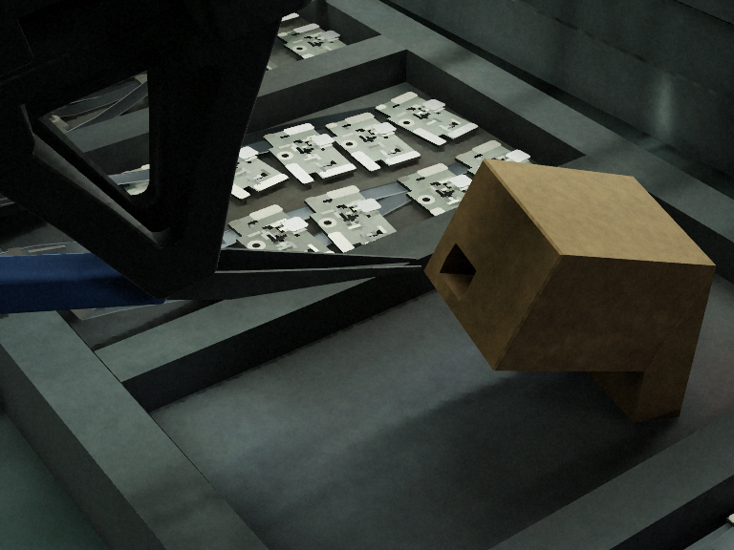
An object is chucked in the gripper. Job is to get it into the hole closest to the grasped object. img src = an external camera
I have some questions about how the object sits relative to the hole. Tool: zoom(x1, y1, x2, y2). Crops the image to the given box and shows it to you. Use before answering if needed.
zoom(310, 140, 550, 380)
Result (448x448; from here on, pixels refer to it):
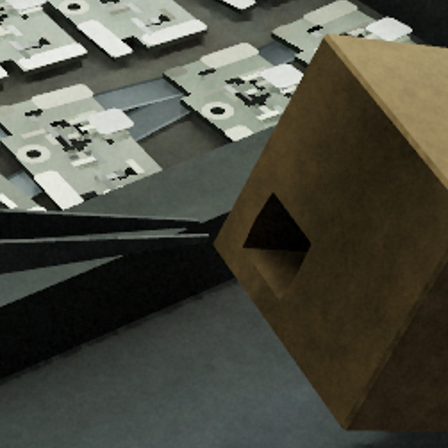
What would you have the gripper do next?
Tilt the object's rear end 5° up in the image and 4° closer to the camera, pivoting on its leading end. Then guide it straight in.
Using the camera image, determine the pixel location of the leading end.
x=203, y=230
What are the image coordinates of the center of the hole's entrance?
x=276, y=245
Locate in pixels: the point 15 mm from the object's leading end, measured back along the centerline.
x=103, y=235
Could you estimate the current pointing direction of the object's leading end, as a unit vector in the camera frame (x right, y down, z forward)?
[0.86, -0.05, 0.51]
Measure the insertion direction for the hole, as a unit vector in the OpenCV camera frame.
[0.82, 0.04, 0.57]
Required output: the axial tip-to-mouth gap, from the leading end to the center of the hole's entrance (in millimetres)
12.6
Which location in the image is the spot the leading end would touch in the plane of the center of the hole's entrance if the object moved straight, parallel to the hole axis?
x=279, y=235
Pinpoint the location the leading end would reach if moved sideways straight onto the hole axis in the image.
x=200, y=241
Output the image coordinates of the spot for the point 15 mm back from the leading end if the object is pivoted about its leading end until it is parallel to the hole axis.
x=108, y=224
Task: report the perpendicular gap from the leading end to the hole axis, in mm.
1.5
